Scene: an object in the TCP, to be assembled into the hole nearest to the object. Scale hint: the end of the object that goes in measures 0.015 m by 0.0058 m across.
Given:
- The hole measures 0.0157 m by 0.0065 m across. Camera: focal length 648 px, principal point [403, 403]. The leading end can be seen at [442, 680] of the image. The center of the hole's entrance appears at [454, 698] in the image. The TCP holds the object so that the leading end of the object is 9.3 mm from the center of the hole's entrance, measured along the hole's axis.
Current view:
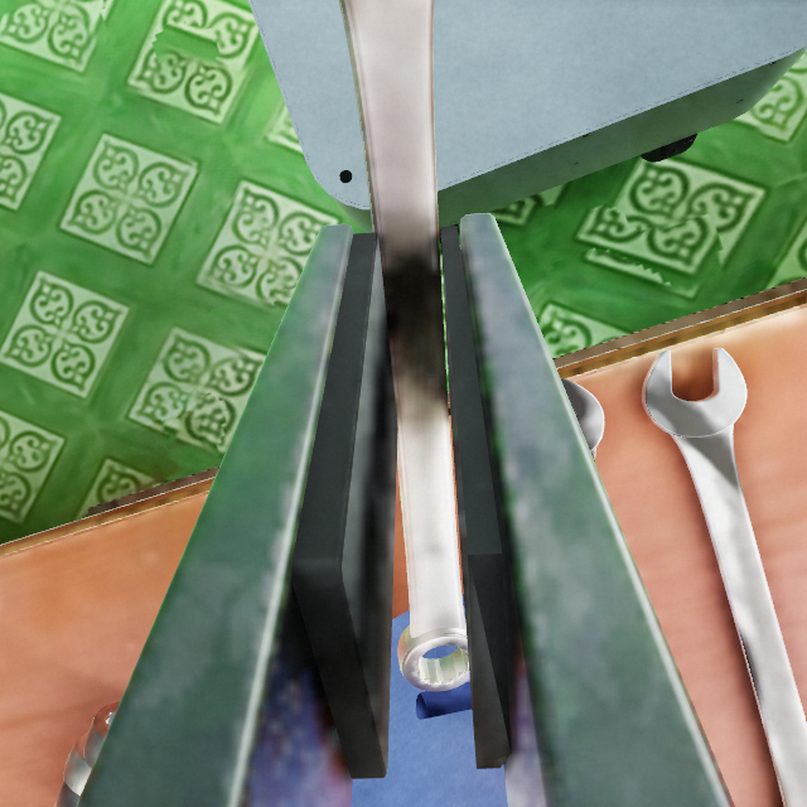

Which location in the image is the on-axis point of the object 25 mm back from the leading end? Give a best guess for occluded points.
[433, 579]
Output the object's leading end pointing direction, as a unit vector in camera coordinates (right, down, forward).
[0.09, 0.88, 0.47]
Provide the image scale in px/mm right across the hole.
5.1
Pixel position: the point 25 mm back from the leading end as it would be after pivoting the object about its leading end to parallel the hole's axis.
[400, 575]
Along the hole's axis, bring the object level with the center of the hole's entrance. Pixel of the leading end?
[456, 715]
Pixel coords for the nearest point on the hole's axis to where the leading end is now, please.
[440, 664]
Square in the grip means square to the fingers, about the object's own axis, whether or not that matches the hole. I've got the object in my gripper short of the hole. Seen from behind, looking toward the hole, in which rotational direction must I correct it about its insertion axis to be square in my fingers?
Clockwise
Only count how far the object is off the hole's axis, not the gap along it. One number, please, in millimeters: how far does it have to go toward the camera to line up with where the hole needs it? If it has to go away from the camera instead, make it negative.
-3.9 mm
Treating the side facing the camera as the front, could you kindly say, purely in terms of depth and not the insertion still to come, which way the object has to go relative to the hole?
Toward the back
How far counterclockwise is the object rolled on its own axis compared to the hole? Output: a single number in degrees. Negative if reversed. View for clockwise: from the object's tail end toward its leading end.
+8.9
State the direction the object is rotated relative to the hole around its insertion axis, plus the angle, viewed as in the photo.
counterclockwise, 8.9°
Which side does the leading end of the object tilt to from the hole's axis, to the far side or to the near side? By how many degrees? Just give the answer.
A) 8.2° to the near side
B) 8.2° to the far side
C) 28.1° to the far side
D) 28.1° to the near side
B
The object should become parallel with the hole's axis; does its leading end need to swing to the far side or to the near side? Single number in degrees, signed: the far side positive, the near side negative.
-8.2
